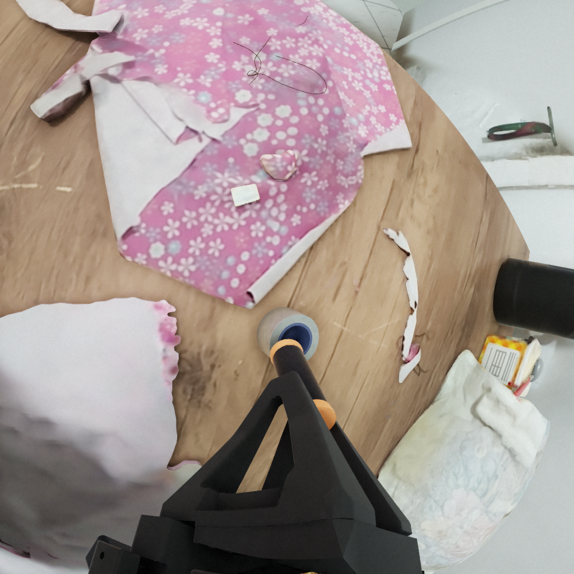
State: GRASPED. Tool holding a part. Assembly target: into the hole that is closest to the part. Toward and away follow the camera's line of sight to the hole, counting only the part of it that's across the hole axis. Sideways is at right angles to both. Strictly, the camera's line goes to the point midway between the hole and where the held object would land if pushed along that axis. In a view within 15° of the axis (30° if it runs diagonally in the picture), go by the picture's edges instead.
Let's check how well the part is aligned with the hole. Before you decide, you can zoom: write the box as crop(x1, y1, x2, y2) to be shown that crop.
crop(230, 290, 330, 390)
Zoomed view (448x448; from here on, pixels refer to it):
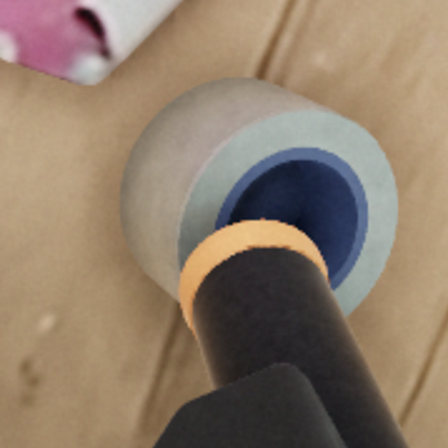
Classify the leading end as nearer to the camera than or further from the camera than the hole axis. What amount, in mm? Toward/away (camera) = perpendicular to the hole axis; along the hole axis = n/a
nearer, 5.7 mm
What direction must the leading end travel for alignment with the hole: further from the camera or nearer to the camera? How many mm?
further, 5.7 mm
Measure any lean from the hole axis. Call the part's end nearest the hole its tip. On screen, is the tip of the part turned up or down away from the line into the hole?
up
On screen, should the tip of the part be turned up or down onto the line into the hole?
down
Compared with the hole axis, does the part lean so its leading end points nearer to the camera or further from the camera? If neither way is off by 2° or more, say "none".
further
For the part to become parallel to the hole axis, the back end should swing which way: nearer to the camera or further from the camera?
further
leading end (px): (251, 282)
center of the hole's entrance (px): (293, 232)
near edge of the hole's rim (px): (240, 194)
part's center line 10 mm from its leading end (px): (268, 325)
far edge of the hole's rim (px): (342, 267)
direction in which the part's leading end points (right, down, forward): [-0.21, -0.32, 0.92]
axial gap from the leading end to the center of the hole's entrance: 6.8 mm
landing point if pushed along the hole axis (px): (227, 264)
